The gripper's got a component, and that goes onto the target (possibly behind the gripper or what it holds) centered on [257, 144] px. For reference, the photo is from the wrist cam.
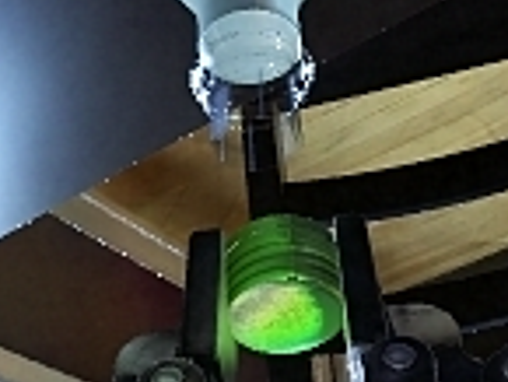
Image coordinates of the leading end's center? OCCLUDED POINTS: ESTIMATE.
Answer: x=280, y=255
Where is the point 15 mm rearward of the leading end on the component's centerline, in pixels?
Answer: x=285, y=310
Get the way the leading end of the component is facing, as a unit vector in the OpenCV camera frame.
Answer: [-0.07, -0.62, 0.78]
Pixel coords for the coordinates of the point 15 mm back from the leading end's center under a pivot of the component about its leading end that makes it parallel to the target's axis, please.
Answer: x=286, y=317
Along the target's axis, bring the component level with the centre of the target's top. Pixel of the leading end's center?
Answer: x=273, y=177
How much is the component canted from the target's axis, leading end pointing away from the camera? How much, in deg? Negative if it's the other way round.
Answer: 11
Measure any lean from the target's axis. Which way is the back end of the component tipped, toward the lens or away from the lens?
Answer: Toward the lens
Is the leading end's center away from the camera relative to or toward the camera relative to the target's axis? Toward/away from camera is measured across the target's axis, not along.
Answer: away
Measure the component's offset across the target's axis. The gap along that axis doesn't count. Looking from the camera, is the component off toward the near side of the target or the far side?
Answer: Far side
